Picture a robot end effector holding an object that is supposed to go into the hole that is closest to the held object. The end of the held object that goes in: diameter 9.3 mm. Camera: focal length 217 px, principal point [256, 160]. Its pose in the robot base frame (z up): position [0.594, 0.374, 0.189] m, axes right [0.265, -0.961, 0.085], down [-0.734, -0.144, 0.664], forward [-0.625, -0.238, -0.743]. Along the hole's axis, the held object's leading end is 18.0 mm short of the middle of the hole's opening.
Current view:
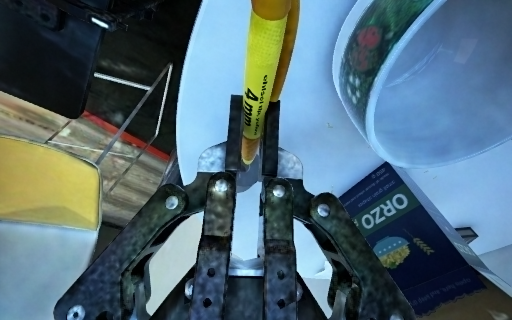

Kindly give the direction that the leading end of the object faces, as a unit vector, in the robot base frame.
[-0.87, -0.19, -0.46]

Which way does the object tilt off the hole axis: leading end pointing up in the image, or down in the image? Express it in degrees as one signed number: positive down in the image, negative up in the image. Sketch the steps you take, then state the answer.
Leading end at [247, 161]
50 mm back along its center line: [251, 130]
If it were straight, that would be at [268, 133]
The difference has a component of 1.6 px up in the image
At about 1.55 px/mm, that's 1.6 / 1.55 = 1.0 mm
Its rear end leans asin(1.0 / 50) = 1° that way, so its leading end points down in the image
Answer: 1

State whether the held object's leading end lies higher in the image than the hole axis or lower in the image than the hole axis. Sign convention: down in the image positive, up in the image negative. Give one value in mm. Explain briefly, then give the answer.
Leading end at [247, 161], hole at [242, 165]
Gap along the axis ≈ 18.0 mm
Pushed straight in, it lands at [242, 168]
Its miss has a component of 2.5 px down in the image
Scale that way ≈ 1.1 px/mm
Offset = 2.5 / 1.1 = 2.3 mm
Answer: 2.3

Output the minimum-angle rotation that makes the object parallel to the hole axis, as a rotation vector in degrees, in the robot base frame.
[5, -1, -10]

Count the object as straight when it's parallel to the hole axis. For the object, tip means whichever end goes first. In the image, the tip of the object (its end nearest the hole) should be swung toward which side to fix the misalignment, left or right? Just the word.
left

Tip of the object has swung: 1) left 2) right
2

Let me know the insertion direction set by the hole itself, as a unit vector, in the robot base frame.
[-0.88, 0.00, -0.48]
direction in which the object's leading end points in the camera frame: [-0.08, 0.36, 0.93]
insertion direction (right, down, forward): [-0.27, 0.33, 0.90]
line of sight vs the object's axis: 21 degrees
